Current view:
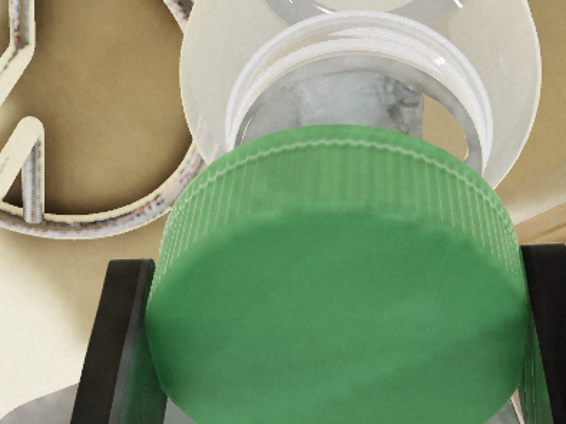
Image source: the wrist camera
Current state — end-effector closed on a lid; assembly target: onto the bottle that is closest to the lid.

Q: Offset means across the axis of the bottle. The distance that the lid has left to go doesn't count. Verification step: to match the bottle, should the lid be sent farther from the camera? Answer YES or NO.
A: YES

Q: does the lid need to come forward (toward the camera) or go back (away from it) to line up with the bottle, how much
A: back, 0.7 mm

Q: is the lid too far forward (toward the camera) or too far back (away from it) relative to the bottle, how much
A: too far forward, 0.7 mm

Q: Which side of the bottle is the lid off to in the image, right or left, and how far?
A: Left, 2.4 mm

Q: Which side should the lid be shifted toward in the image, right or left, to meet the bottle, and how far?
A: Right, 2.4 mm

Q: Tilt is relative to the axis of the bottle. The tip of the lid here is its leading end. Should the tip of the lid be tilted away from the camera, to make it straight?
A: Yes

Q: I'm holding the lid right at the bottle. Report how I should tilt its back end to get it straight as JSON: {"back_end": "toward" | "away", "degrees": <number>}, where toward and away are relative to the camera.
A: {"back_end": "toward", "degrees": 4.7}
